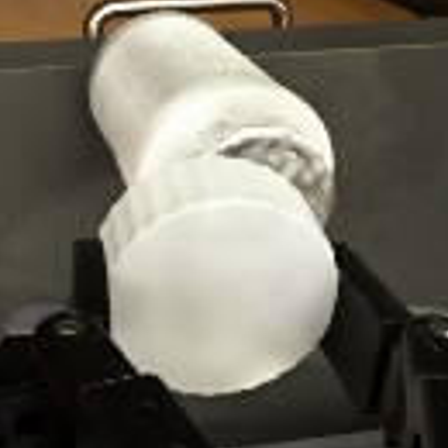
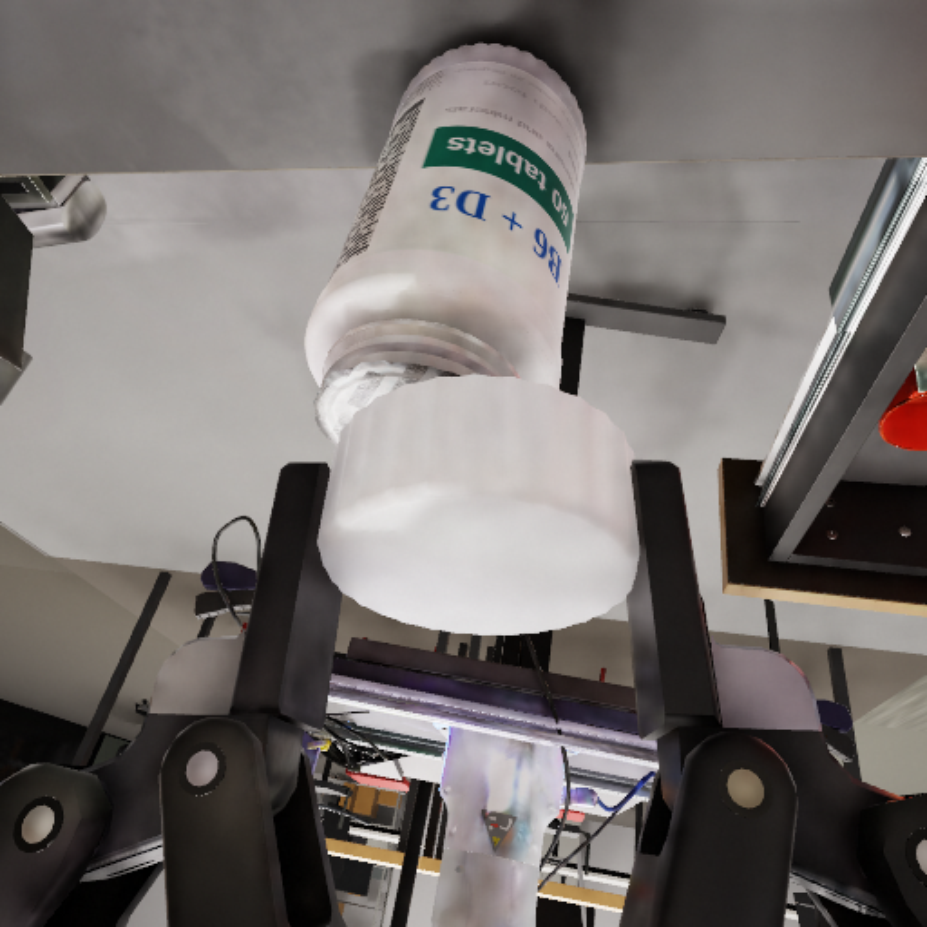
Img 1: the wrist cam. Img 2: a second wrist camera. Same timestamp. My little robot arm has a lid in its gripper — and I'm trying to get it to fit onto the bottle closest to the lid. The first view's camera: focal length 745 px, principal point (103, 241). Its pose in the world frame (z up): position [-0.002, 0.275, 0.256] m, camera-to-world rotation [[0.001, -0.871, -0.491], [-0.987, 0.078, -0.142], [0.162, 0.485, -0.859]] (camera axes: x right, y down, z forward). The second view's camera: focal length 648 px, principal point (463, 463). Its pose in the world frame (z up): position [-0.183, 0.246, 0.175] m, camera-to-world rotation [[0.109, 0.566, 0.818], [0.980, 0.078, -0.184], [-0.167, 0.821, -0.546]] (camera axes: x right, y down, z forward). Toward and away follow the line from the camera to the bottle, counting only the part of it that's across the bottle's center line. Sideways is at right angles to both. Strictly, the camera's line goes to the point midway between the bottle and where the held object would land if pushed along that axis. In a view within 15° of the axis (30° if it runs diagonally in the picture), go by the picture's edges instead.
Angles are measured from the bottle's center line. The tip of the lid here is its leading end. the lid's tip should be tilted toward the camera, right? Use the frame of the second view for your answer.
yes
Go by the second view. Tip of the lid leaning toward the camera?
No
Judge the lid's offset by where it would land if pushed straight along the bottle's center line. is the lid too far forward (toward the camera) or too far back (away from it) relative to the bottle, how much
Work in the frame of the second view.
too far forward, 9 mm
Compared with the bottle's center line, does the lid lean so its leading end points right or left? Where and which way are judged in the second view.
left
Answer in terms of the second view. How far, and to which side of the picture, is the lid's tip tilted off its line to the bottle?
5.6° to the left
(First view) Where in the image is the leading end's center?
(205, 257)
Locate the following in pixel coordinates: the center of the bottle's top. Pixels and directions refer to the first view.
(255, 208)
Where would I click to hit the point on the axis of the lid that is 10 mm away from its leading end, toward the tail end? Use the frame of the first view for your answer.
(213, 282)
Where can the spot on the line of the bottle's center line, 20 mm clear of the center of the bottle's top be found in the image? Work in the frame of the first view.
(285, 249)
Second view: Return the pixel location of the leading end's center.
(483, 476)
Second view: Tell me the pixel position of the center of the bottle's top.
(415, 434)
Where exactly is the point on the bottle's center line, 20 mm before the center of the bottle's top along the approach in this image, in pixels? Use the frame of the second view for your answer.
(392, 524)
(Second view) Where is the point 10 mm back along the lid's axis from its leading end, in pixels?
(480, 526)
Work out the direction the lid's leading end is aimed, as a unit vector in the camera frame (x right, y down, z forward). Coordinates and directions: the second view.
[0.06, -0.81, 0.58]
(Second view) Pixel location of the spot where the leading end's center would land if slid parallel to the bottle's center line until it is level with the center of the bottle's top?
(492, 422)
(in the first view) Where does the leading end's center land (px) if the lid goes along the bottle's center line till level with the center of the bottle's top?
(191, 233)
